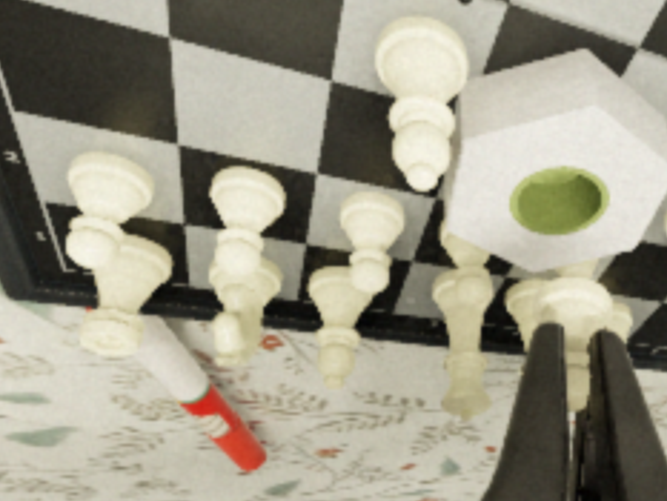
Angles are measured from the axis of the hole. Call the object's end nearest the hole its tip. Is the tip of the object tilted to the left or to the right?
The tip is tilted to the right.
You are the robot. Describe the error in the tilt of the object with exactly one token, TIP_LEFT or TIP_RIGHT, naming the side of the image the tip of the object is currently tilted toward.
TIP_RIGHT
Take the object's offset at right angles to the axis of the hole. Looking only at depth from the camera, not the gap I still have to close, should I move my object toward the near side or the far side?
Toward the far side.
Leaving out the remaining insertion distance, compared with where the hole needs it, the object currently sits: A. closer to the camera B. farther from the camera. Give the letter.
A
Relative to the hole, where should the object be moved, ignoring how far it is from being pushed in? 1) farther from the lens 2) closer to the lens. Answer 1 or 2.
1
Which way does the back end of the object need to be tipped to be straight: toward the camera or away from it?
The back end needs to be tipped away from the camera.
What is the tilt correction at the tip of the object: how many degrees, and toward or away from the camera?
8° toward the camera
